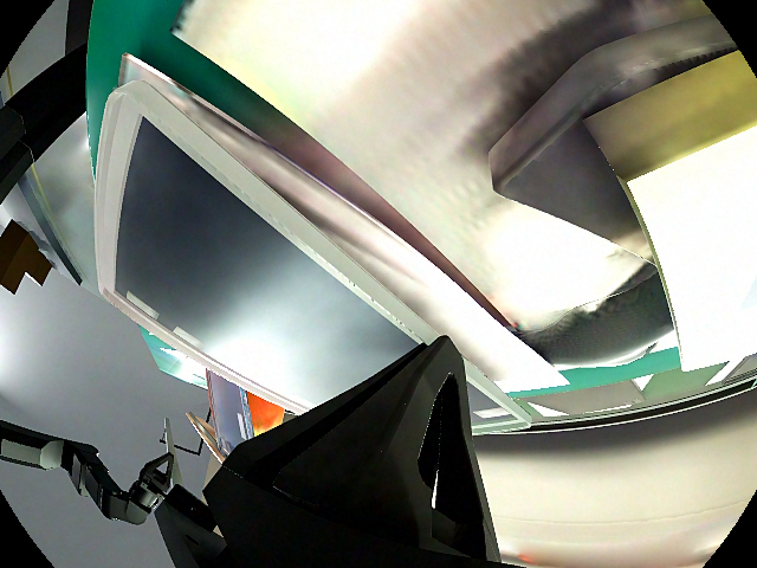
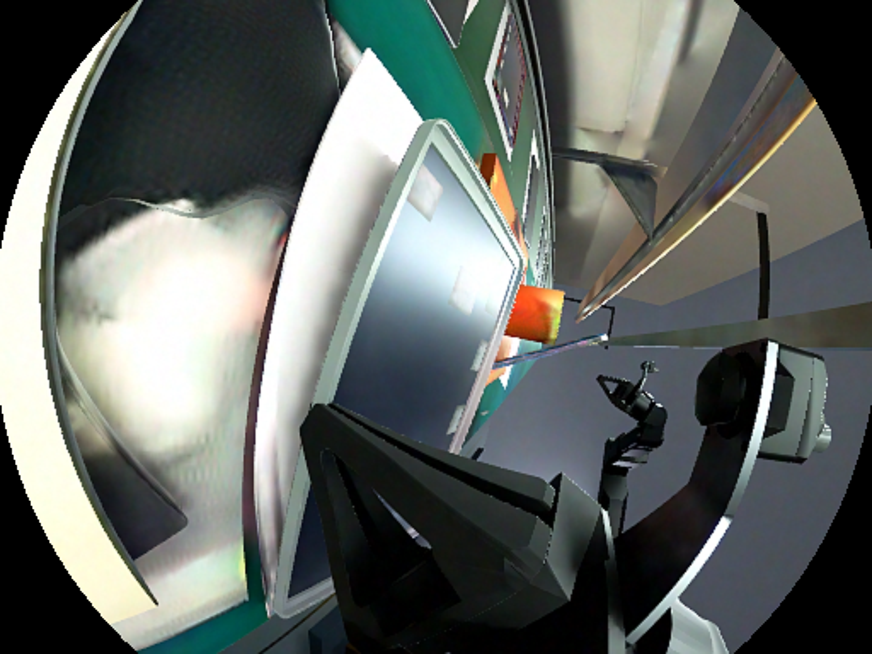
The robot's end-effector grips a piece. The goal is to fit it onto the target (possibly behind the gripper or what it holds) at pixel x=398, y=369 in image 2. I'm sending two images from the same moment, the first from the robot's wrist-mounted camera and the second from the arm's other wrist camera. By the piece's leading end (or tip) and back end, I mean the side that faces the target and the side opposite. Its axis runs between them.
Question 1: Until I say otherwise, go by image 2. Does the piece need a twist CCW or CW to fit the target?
It needs a 5° twist CCW.
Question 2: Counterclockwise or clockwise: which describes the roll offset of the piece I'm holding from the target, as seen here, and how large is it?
Clockwise, 5°.
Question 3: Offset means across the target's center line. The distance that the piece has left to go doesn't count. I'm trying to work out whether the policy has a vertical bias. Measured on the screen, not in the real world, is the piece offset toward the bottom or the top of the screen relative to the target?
Bottom
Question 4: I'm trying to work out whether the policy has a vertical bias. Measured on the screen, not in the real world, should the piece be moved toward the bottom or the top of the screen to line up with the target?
Top
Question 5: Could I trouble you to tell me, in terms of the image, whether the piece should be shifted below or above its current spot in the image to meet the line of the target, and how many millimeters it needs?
Above, 21.2 mm
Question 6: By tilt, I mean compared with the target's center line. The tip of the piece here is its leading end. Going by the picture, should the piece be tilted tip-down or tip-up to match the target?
tip-down
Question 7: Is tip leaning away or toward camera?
away
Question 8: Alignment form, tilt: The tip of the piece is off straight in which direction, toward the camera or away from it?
The tip is off straight by 5° away from the camera.
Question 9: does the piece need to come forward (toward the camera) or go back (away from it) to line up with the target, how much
back, 4.1 mm
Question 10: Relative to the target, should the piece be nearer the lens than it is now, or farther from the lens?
Farther
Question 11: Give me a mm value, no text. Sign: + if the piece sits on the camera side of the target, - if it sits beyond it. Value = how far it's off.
4.1
